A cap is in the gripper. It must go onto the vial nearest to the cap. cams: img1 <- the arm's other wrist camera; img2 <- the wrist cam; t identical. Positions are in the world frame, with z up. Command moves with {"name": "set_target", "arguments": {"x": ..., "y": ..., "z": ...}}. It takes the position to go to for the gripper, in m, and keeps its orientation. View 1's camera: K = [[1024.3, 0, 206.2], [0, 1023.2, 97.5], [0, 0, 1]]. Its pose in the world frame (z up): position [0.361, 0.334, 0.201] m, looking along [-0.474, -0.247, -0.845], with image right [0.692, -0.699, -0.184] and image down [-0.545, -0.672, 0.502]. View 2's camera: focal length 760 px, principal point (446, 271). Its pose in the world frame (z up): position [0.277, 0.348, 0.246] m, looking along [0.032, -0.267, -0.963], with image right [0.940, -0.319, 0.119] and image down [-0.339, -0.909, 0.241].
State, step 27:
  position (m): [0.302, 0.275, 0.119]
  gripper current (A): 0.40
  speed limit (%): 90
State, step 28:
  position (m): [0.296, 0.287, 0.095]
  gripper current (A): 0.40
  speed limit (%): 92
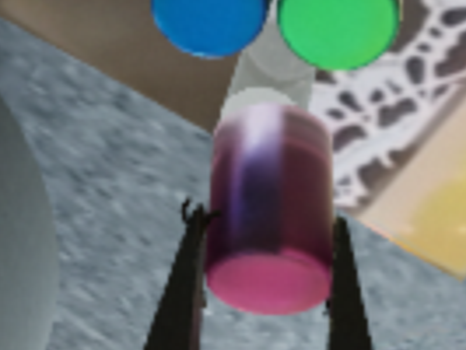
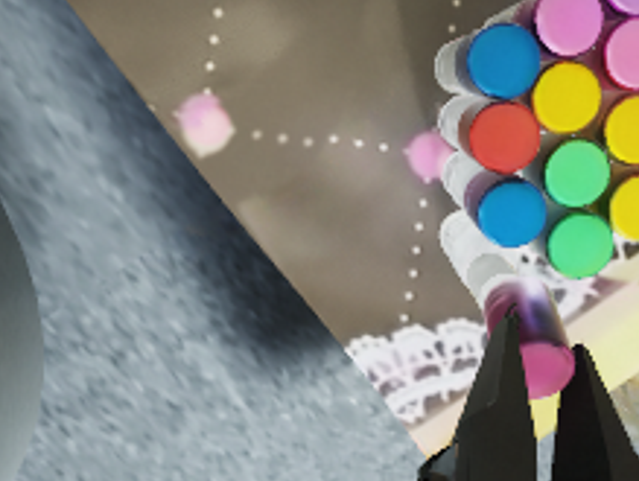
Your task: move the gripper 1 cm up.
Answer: {"name": "set_target", "arguments": {"x": 0.296, "y": 0.287, "z": 0.105}}
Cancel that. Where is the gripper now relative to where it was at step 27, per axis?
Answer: [-0.006, 0.012, -0.024]
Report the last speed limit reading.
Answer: 92%
